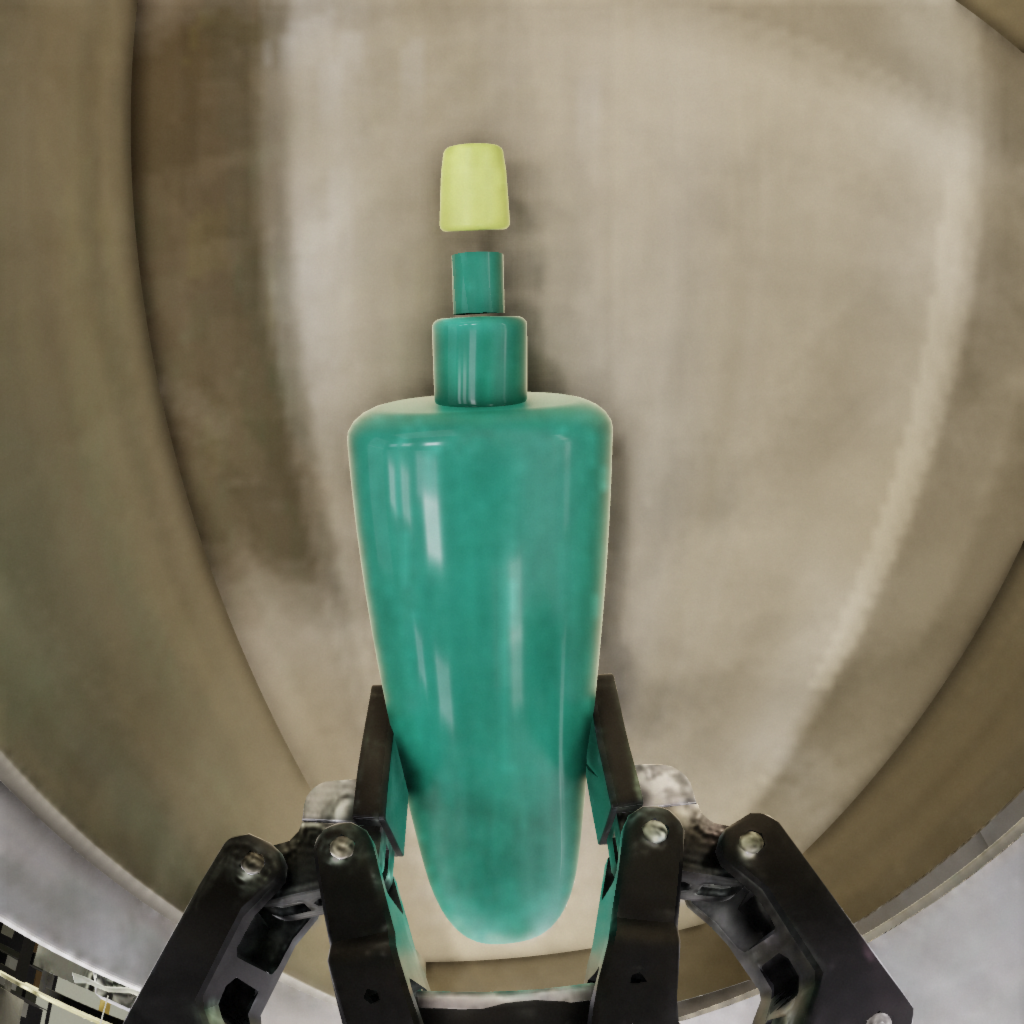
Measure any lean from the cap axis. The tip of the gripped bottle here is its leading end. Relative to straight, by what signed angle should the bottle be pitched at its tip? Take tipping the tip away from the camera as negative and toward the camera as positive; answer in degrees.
+11°
